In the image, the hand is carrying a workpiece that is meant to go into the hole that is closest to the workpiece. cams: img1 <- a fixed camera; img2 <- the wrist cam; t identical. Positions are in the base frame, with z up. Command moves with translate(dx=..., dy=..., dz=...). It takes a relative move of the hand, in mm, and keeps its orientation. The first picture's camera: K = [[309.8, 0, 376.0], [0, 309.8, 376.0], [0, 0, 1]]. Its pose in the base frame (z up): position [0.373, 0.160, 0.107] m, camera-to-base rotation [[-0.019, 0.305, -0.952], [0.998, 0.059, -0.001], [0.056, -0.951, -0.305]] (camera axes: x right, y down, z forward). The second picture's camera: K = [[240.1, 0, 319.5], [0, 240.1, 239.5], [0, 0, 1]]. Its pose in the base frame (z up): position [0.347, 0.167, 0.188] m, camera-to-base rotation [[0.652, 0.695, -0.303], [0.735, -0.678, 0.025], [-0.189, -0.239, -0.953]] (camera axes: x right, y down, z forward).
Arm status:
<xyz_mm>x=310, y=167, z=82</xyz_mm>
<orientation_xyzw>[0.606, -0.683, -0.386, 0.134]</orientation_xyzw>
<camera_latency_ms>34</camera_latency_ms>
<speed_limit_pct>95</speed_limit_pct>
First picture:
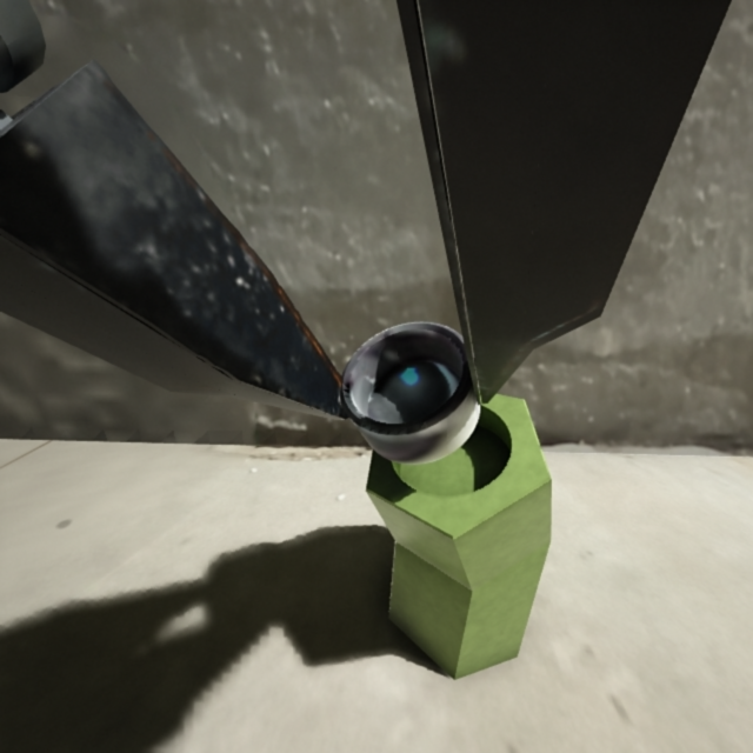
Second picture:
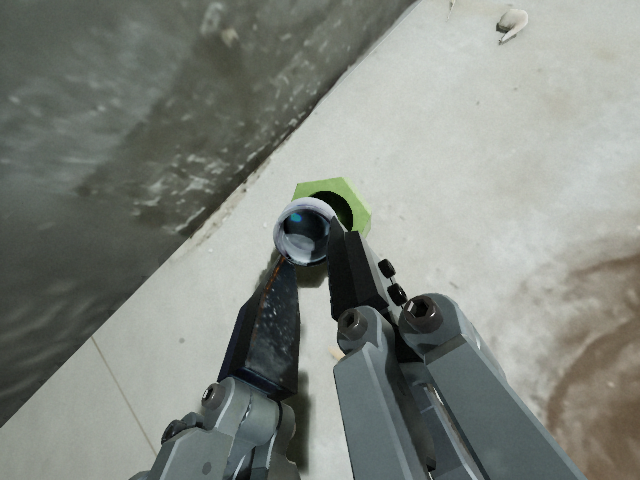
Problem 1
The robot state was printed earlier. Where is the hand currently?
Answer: x=310, y=167, z=82
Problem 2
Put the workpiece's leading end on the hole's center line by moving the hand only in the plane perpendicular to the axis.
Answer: translate(dx=3, dy=5, dz=1)
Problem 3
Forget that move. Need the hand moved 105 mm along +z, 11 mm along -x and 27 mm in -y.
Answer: translate(dx=-11, dy=-27, dz=105)
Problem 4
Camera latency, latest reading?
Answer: 34 ms
